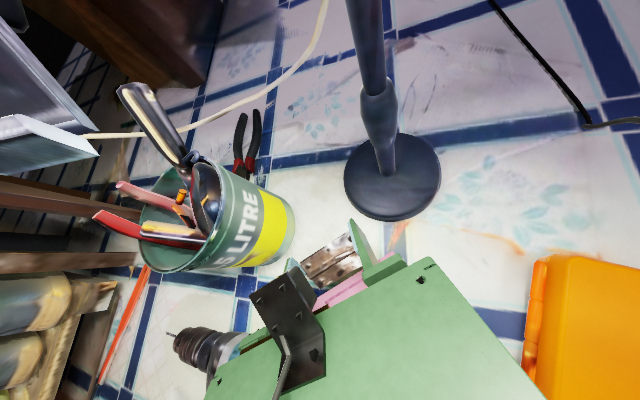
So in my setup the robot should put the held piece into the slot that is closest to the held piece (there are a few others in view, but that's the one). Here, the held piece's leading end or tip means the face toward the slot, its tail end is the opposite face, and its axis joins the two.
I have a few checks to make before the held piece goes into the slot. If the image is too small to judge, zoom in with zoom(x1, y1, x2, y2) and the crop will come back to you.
zoom(300, 210, 430, 340)
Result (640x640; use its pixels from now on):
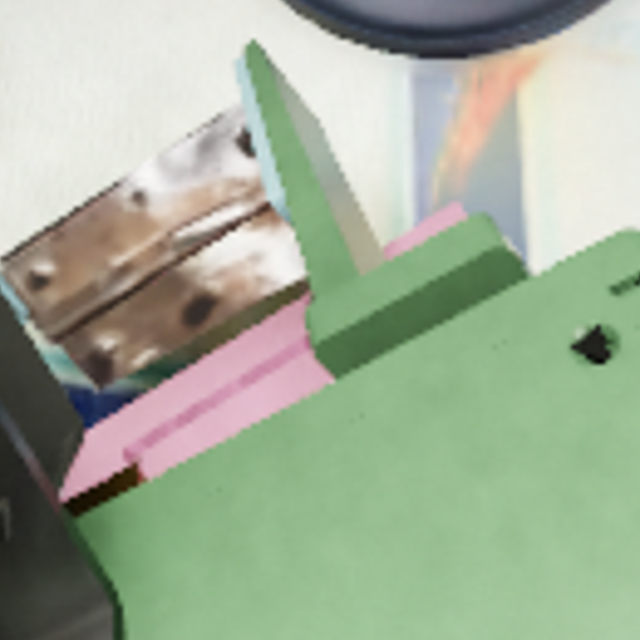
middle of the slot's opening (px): (267, 366)
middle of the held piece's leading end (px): (229, 318)
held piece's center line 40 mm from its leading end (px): (123, 173)
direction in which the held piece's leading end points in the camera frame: [0.58, 0.81, 0.09]
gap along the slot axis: 10 mm
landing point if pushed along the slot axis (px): (255, 351)

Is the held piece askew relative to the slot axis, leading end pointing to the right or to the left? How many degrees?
left, 1.4°

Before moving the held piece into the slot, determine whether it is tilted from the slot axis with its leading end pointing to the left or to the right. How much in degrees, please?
left, 1.4°

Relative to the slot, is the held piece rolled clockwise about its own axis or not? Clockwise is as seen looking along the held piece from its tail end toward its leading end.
yes

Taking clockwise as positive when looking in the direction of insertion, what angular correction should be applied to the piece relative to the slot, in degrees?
-4.4°

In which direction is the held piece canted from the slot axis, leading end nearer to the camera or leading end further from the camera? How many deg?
nearer, 1.5°

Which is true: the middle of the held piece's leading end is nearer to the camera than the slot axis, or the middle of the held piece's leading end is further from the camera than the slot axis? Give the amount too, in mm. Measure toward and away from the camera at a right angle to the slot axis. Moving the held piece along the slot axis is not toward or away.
further, 8 mm

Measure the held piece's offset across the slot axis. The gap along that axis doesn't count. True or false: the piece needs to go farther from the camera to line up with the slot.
False
